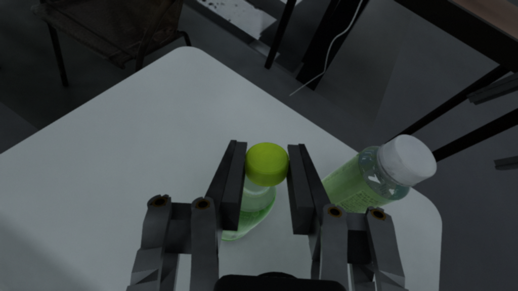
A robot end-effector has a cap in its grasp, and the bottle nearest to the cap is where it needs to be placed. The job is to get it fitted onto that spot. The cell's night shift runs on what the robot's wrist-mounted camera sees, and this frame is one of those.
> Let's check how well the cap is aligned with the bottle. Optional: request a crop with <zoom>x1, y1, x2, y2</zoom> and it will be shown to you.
<zoom>210, 130, 310, 230</zoom>
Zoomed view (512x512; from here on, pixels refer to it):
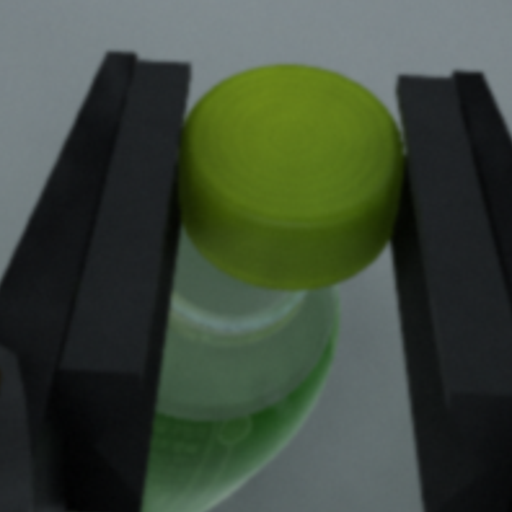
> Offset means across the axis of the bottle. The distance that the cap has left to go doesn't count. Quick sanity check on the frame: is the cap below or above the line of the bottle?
Below
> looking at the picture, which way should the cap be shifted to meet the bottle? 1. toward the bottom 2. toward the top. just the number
2
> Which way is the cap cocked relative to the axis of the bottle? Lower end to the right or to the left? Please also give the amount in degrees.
Right, 13°
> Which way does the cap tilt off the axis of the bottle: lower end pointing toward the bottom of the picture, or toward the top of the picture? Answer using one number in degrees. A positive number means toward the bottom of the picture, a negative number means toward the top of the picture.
14
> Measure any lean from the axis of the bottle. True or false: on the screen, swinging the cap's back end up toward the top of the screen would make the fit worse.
True
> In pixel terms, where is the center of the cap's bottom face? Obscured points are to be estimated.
(287, 200)
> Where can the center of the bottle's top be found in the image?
(246, 209)
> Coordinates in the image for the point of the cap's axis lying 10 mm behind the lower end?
(291, 152)
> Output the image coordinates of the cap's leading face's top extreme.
(284, 120)
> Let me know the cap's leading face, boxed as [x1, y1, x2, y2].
[178, 120, 397, 291]
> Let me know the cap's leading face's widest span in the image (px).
219 px
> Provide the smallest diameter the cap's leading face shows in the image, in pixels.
170 px
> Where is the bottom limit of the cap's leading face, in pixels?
(291, 291)
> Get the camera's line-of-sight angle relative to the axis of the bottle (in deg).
28°
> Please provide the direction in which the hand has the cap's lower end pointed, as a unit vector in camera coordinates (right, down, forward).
[-0.03, 0.71, 0.70]
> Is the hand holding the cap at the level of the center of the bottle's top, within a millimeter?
No
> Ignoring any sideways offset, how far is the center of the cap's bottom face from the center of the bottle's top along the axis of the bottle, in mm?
14.3 mm
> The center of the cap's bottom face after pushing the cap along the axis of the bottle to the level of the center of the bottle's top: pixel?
(260, 238)
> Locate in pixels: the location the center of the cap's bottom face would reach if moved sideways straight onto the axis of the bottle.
(273, 168)
